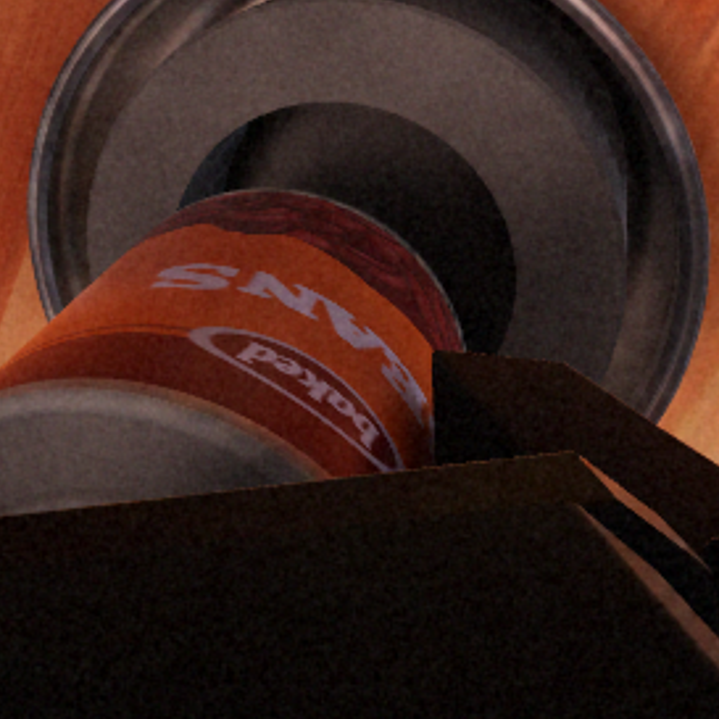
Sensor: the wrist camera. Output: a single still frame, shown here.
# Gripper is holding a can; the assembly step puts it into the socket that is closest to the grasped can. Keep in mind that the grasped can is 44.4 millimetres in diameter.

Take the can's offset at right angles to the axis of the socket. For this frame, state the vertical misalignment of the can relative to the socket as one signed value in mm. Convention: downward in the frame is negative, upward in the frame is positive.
-6.2 mm
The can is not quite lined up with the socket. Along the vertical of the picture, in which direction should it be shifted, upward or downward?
Upward
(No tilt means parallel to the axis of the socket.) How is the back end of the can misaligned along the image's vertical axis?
Tilted up
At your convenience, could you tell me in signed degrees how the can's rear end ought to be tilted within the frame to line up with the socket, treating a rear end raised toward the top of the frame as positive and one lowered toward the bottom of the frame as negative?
-4°
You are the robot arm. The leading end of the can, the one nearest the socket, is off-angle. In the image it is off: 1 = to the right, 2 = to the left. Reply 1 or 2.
2
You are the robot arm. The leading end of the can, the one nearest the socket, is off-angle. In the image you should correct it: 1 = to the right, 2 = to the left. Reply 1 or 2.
1
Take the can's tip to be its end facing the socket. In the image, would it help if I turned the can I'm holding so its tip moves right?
Yes
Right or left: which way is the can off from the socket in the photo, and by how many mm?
Left, 2.8 mm
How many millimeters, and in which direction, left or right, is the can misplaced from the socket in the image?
2.8 mm, left
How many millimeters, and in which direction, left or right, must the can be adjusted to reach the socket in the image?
2.8 mm, right
